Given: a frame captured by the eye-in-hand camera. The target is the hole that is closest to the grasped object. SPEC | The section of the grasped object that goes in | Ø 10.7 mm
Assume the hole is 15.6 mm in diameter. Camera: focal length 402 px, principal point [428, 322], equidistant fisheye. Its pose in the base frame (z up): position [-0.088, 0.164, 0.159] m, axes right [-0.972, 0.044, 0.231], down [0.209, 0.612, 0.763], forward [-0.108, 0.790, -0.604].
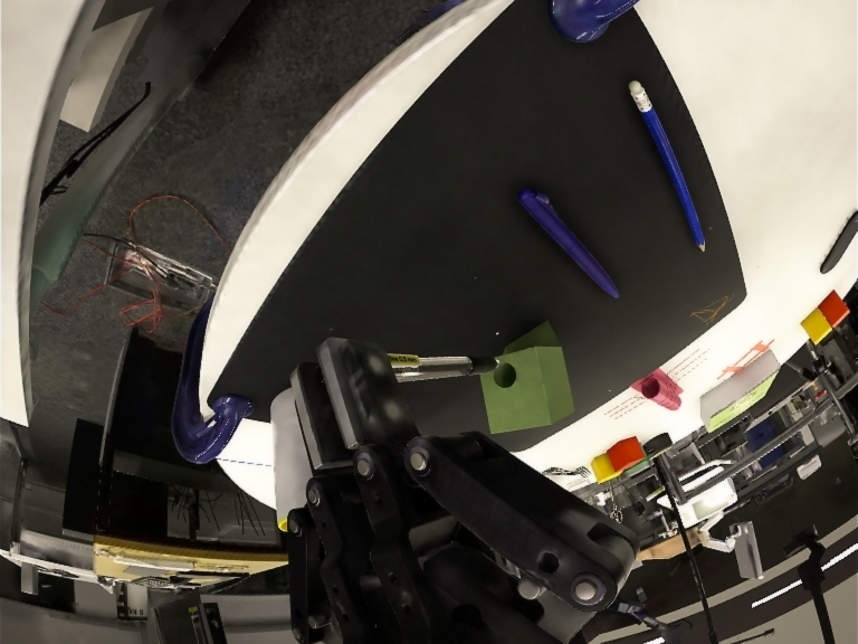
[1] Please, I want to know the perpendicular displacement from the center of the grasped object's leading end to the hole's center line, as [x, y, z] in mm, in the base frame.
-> [-0.2, 3.0, 7.4]

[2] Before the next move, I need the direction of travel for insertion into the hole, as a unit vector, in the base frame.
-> [-0.64, 0.70, -0.30]

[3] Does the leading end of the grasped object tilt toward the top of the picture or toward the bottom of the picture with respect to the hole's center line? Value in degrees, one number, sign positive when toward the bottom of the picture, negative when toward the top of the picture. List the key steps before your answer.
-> Leading end at [497, 363]
50 mm back along its center line: [454, 366]
If it were straight, that would be at [453, 365]
The difference has a component of 0.8 px toward the bottom of the picture
At about 1.99 px/mm, that's 0.8 / 1.99 = 0.4 mm
Its back end leans asin(0.4 / 50) = 0° that way
=> 0

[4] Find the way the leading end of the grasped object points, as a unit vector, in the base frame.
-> [-0.64, 0.70, -0.32]

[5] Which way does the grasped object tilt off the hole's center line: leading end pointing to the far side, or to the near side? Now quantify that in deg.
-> Far side, 1°

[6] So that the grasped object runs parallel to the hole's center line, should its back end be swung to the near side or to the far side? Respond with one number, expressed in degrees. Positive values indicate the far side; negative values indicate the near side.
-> +1
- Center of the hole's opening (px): [504, 375]
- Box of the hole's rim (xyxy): [493, 362, 516, 388]
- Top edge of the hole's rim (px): [503, 362]
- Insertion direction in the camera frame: [0.59, 0.06, 0.81]
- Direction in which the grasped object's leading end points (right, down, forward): [0.58, 0.06, 0.82]
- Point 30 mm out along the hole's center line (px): [481, 378]
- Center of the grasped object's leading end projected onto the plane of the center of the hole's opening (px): [501, 363]
